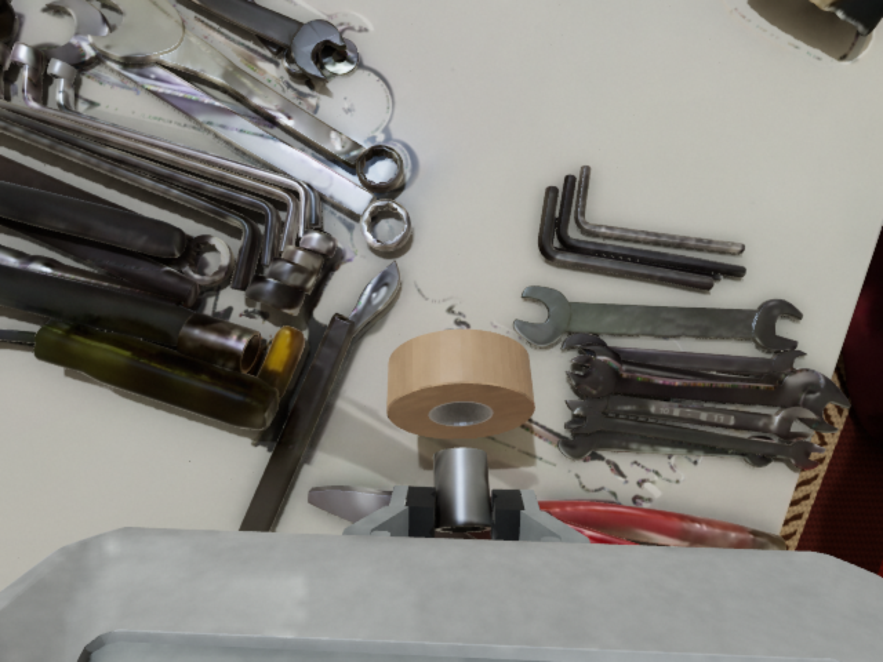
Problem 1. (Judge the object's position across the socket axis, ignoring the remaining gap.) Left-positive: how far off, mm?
0.9 mm

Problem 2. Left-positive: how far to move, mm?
-0.9 mm

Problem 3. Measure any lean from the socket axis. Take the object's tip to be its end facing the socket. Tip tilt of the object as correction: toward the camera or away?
As correction, the tip should be tilted 5° away from the camera.

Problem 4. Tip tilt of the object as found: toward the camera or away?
As found, the tip is tilted 5° toward the camera.

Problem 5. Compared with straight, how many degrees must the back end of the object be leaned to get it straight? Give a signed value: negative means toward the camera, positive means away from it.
-5°

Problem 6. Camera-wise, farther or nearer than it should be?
Nearer
